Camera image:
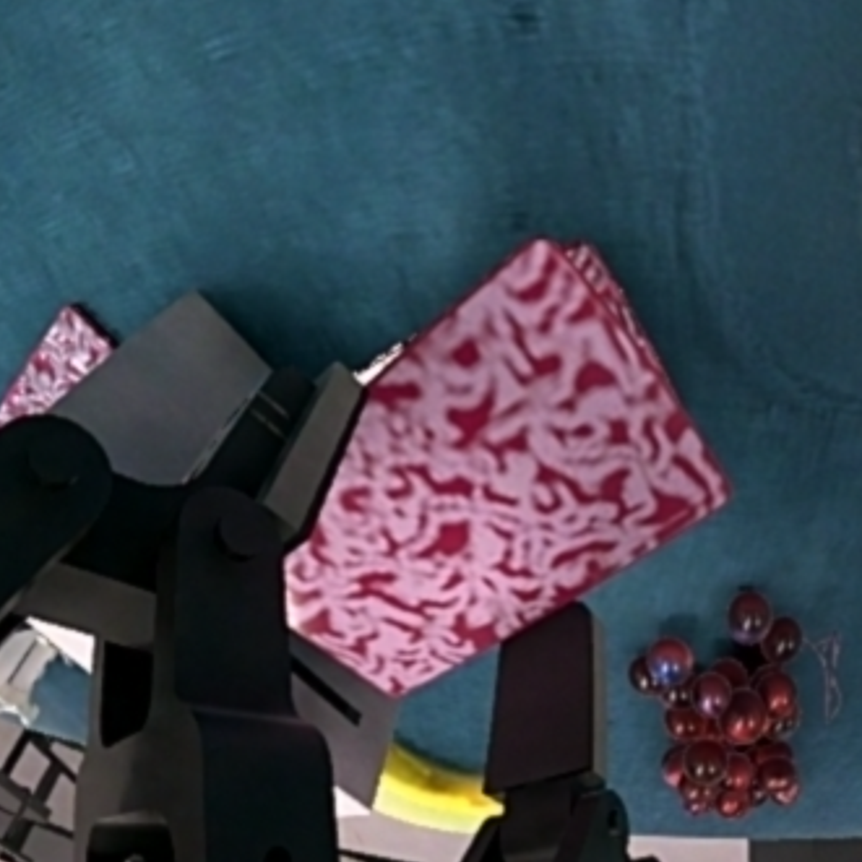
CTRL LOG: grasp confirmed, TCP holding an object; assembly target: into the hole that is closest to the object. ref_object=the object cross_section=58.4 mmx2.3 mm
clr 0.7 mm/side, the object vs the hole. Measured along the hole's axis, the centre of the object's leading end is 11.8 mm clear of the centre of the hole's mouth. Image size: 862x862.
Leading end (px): (302, 630)
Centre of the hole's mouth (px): (265, 640)
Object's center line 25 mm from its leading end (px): (382, 573)
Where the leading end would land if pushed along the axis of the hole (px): (268, 643)
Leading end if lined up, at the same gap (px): (300, 627)
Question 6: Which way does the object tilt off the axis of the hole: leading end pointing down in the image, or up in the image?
Down
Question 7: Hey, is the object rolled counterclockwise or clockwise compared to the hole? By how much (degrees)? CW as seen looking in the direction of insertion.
1° counterclockwise
